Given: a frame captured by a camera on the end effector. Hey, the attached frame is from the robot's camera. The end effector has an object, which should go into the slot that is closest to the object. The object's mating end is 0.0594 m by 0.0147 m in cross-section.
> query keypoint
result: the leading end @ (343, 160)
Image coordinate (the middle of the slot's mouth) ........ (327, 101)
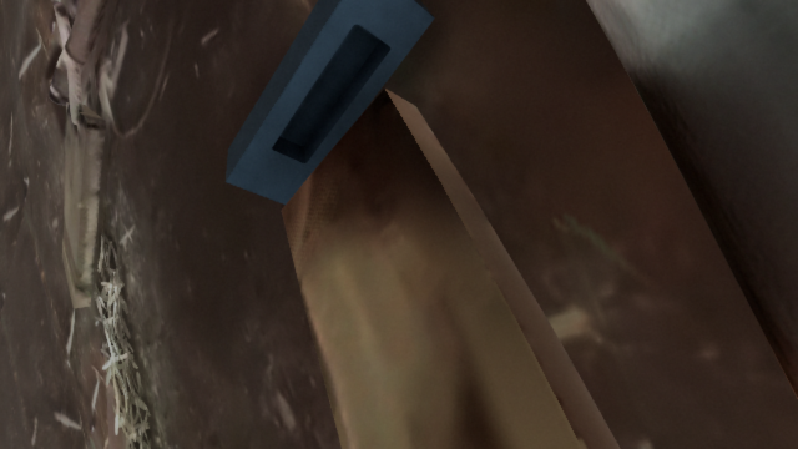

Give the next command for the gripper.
Tilt the object's rear end 4.2° left and 7.0° towards the camera, pivoting on its leading end. Move the object 2.4 mm towards the camera. Then slide it straight in.
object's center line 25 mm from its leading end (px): (362, 215)
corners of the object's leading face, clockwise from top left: (383, 83), (415, 104), (312, 219), (279, 209)
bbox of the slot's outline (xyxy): [270, 21, 391, 164]
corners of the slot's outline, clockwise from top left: (355, 21), (391, 48), (305, 164), (270, 148)
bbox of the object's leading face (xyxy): [279, 83, 415, 219]
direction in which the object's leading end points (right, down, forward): [-0.31, -0.75, 0.58]
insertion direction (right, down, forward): [-0.23, -0.69, 0.68]
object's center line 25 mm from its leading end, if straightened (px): (354, 209)
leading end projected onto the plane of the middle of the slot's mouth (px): (330, 106)
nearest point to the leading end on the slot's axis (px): (340, 154)
